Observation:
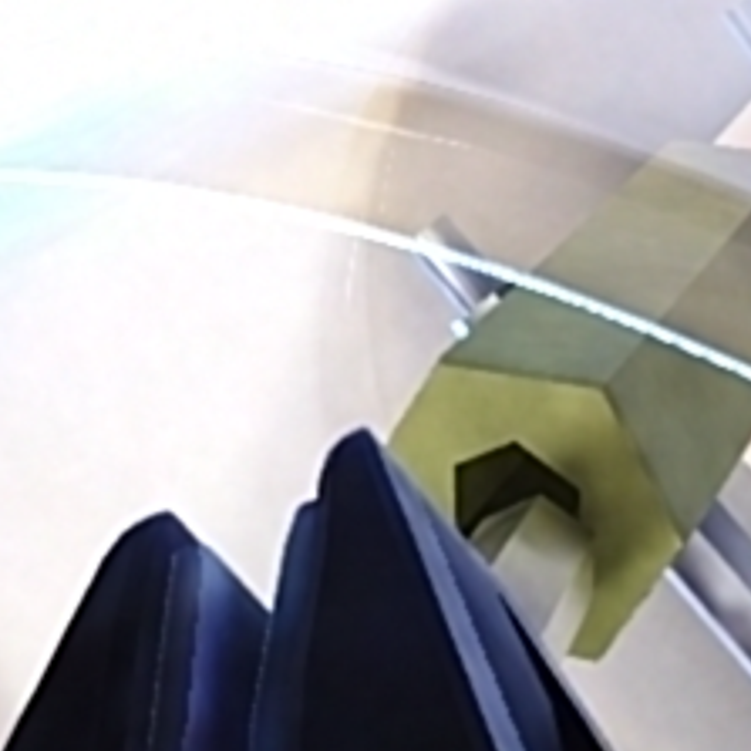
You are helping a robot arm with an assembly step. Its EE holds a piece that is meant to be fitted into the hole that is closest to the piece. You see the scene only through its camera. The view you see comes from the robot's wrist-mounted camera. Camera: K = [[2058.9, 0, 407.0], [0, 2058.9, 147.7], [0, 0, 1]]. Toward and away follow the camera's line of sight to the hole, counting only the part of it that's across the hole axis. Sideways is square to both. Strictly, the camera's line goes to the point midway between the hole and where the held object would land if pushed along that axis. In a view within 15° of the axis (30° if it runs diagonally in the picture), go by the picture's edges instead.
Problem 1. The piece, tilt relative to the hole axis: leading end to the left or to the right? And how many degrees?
left, 2 degrees

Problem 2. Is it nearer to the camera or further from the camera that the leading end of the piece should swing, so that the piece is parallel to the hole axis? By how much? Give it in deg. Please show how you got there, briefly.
If it were straight, the piece would be seen about 34° from end-on
It's seen about 19° from end-on
Its tail end leans 34 - 19 = 15° nearer to the camera, so its leading end points further from the camera
So: nearer, 15 degrees

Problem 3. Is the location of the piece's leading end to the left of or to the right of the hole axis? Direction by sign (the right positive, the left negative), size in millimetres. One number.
1.9

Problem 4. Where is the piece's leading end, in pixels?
(537, 558)

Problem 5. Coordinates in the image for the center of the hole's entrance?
(516, 513)

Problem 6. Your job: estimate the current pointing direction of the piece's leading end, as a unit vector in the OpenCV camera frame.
[0.23, -0.09, 0.97]

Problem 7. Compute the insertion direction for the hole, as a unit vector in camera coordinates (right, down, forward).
[0.40, -0.27, 0.88]

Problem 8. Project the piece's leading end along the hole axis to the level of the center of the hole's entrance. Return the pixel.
(547, 545)
